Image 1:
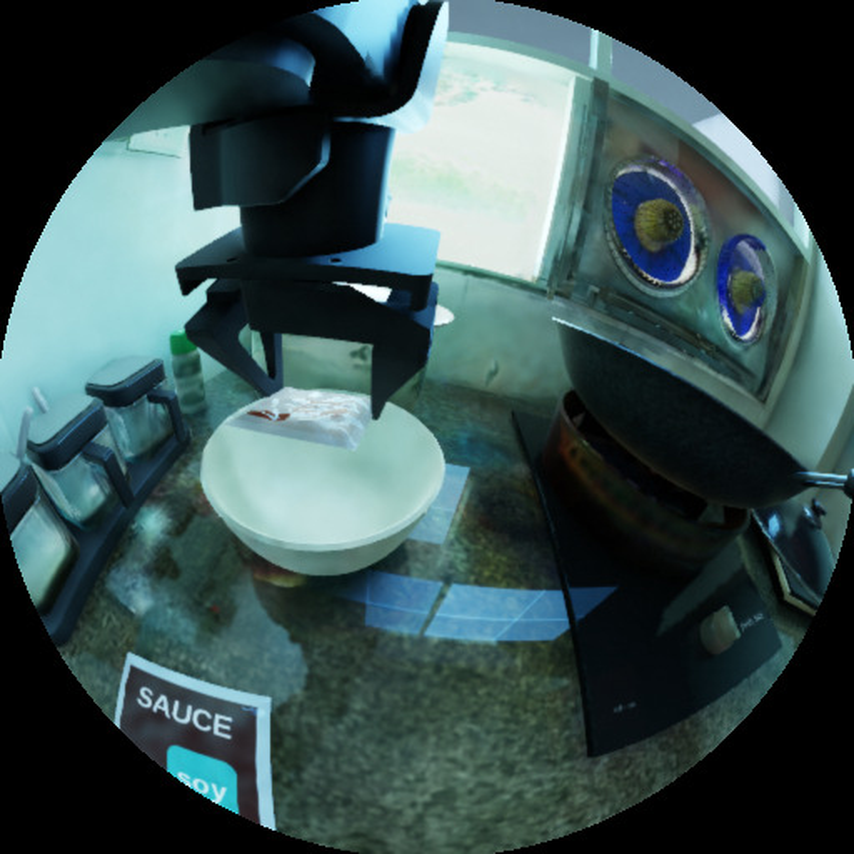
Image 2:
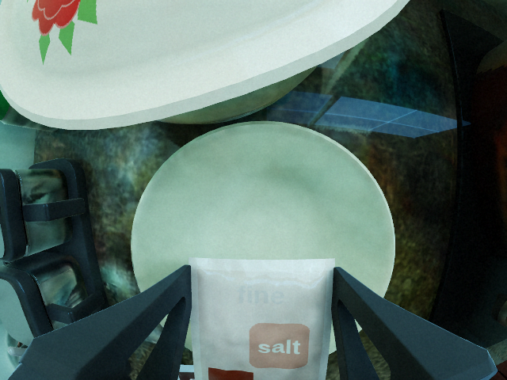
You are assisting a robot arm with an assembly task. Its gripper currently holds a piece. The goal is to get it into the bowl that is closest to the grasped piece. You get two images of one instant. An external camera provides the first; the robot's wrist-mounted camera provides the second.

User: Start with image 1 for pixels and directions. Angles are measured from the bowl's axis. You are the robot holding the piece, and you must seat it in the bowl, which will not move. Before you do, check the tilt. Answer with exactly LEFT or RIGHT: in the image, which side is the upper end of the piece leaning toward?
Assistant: RIGHT
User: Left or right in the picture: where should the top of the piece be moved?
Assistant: Left
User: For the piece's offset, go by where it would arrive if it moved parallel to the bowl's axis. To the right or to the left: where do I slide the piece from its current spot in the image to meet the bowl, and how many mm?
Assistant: To the right, 6.4 mm
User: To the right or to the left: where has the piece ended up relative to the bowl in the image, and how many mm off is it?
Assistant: To the left, 6.4 mm
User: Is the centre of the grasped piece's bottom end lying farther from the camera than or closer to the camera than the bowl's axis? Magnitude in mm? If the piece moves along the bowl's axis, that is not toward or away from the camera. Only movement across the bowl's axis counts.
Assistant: closer, 18.5 mm
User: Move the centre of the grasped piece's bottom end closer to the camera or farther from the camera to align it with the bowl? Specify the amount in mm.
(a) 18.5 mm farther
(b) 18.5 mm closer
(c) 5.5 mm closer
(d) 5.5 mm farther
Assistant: a
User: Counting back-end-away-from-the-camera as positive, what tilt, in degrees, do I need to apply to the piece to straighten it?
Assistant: -11 degrees
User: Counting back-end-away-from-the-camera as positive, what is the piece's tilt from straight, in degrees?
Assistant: 11 degrees
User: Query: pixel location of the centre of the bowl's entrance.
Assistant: (321, 443)
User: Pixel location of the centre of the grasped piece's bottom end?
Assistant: (310, 411)
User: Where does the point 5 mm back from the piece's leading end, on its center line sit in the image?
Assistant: (310, 402)
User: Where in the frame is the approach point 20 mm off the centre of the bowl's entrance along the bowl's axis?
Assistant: (321, 416)
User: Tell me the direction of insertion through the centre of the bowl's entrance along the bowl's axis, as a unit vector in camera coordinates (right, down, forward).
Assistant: [-0.18, 0.84, 0.51]
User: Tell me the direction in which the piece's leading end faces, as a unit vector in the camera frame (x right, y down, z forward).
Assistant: [-0.18, 0.93, 0.33]
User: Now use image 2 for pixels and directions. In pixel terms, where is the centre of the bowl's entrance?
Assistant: (261, 269)
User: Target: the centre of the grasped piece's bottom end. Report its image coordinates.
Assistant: (260, 334)
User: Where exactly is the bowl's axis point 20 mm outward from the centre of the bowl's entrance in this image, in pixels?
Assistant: (261, 284)
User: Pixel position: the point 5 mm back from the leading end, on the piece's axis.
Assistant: (260, 338)
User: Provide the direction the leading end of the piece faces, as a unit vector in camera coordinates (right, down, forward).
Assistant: [0.05, 0.13, 0.99]
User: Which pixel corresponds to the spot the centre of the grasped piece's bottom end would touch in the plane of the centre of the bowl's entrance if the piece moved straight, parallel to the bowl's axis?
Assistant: (262, 299)
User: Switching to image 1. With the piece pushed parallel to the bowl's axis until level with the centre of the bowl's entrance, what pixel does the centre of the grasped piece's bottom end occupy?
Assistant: (312, 461)
